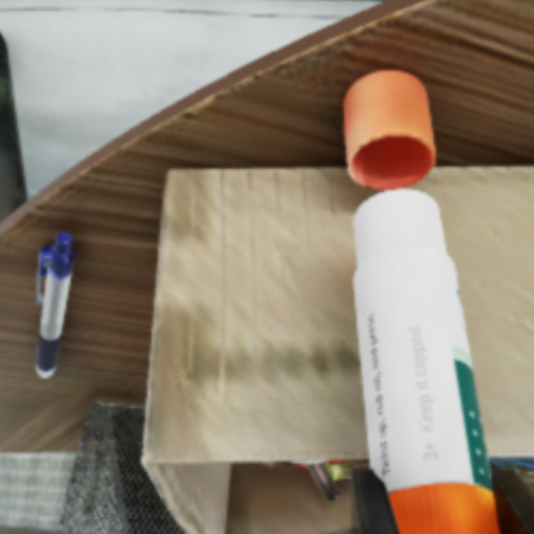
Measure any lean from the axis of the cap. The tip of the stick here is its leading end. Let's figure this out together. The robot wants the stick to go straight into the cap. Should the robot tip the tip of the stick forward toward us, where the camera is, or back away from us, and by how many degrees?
Forward toward us, 4 degrees.
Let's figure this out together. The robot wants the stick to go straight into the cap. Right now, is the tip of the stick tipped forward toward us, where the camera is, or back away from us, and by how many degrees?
Back away from us, 4 degrees.
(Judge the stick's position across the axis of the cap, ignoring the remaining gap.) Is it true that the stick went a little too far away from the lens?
No
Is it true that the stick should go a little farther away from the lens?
Yes
